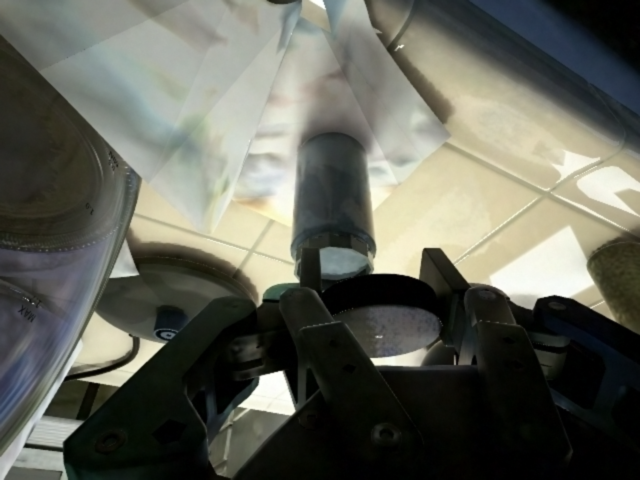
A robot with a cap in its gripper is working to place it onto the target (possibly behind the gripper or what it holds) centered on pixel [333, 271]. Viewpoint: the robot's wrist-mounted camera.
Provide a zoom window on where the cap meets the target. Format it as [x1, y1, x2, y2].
[160, 90, 460, 390]
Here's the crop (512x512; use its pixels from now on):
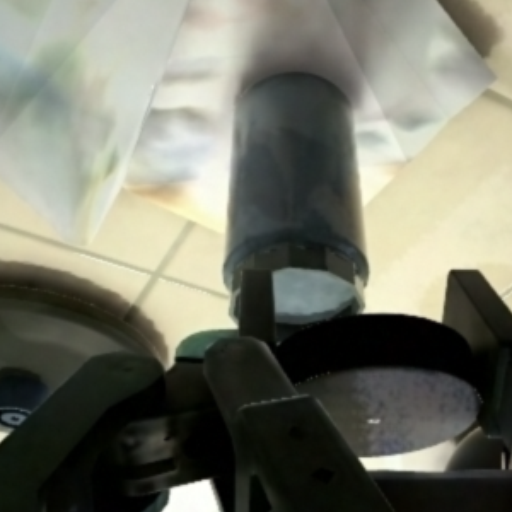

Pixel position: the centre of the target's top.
(296, 310)

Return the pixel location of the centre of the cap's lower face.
(367, 366)

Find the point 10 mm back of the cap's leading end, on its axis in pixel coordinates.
(372, 409)

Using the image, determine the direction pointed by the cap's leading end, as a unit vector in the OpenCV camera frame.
[-0.01, -0.80, 0.60]

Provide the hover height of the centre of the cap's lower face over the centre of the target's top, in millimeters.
35

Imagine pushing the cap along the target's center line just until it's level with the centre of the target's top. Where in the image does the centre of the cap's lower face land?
(356, 243)

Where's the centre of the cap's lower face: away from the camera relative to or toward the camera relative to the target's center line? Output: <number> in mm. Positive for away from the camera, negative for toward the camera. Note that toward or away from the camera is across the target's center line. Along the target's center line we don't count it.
-27

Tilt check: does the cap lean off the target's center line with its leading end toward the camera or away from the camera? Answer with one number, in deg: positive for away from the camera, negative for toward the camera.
-3

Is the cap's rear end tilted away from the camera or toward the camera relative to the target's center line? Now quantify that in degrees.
3 degrees away
